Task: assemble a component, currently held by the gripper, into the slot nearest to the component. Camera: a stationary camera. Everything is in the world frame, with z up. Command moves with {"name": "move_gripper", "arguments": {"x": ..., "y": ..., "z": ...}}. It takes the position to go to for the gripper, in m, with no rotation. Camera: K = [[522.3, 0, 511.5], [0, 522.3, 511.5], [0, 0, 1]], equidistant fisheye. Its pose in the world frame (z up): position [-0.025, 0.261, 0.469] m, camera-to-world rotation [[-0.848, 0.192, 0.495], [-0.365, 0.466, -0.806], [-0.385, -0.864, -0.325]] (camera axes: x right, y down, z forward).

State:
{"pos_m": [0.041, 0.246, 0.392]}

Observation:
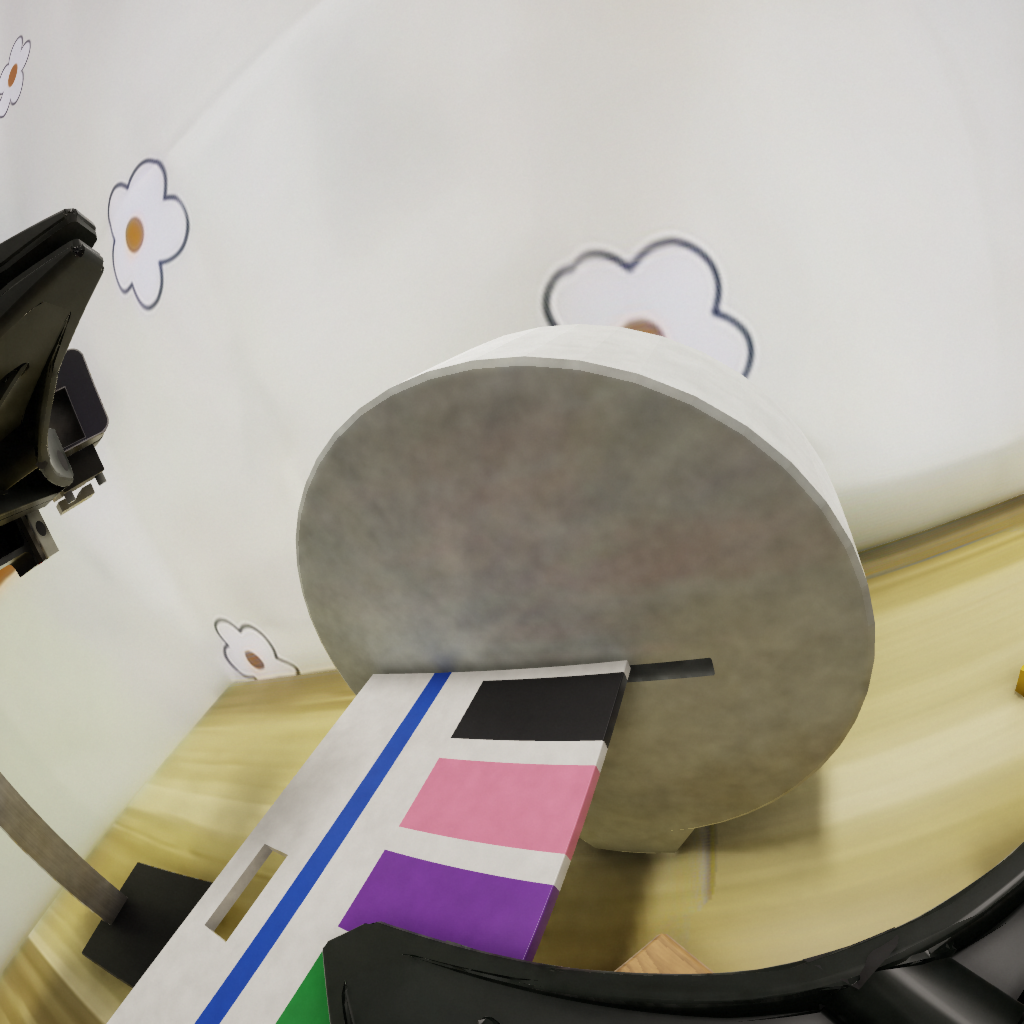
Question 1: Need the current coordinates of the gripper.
[0.041, 0.246, 0.392]
